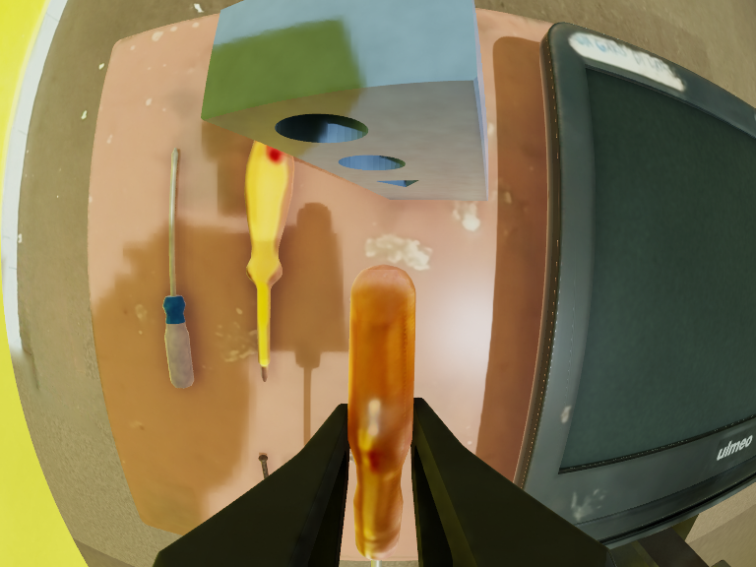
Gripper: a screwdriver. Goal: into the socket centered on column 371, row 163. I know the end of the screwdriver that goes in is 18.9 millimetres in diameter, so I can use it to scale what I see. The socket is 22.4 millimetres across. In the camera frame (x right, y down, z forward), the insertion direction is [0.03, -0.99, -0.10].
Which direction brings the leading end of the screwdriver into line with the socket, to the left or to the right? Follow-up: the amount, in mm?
4.6 mm left
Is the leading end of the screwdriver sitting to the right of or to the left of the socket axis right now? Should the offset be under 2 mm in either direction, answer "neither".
right
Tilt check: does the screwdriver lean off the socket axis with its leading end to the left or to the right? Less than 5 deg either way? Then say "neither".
neither
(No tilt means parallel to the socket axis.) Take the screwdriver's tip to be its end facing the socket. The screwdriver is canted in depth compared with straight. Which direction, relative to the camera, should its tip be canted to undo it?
Toward the camera
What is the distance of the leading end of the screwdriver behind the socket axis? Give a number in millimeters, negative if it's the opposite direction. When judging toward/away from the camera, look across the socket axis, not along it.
-14.8
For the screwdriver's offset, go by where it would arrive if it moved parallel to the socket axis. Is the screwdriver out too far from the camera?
No
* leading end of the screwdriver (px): (383, 264)
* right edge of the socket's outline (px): (405, 164)
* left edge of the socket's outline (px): (338, 162)
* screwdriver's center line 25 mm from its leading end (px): (382, 350)
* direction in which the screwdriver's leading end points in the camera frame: [0.02, -1.00, 0.03]
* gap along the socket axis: 32.9 mm
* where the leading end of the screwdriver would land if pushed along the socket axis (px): (387, 152)
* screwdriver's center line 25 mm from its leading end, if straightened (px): (381, 348)
